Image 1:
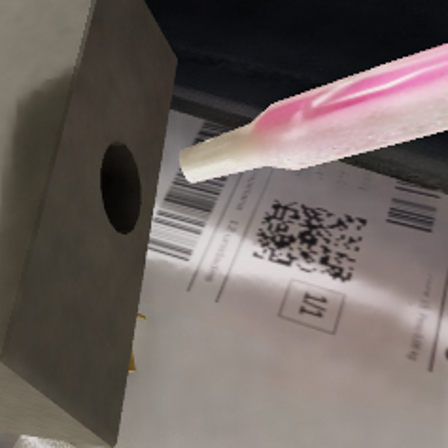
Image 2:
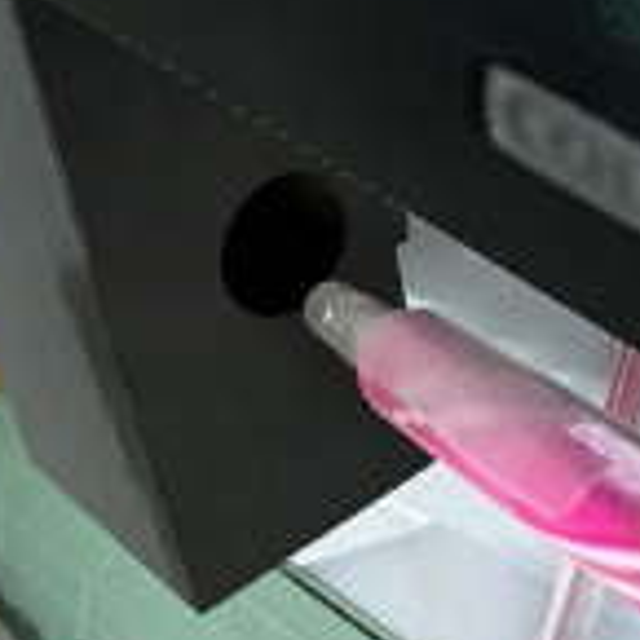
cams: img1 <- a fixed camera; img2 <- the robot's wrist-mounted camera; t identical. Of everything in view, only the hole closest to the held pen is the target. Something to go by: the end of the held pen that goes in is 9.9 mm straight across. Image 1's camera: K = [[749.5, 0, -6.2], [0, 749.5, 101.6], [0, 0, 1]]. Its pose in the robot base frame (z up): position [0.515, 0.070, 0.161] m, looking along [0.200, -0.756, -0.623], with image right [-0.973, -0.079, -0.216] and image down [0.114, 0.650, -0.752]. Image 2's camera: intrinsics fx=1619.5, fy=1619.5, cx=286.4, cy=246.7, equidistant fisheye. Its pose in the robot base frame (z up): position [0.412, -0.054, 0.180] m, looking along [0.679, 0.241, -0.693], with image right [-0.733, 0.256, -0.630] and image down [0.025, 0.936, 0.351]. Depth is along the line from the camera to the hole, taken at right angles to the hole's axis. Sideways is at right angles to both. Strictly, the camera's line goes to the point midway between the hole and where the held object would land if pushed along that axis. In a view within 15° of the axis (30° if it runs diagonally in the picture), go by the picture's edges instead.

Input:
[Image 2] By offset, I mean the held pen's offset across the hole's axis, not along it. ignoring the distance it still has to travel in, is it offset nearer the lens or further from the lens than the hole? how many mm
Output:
nearer the lens, 2.8 mm
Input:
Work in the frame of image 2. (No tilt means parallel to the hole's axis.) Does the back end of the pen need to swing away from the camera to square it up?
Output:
Yes
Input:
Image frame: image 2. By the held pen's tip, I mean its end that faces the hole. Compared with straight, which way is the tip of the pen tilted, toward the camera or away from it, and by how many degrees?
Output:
Away from the camera, 11.7°
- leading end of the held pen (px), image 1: (187, 166)
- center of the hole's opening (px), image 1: (121, 187)
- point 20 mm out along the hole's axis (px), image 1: (244, 178)
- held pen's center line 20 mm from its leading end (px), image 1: (319, 125)
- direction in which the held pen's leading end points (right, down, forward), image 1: [-0.76, 0.33, 0.56]
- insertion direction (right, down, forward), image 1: [-0.82, 0.13, 0.56]
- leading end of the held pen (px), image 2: (330, 307)
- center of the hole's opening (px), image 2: (285, 245)
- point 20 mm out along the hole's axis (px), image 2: (415, 318)
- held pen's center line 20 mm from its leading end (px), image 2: (439, 382)
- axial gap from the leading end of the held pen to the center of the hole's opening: 12.7 mm
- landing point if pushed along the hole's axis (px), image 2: (251, 261)
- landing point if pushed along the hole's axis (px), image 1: (111, 172)
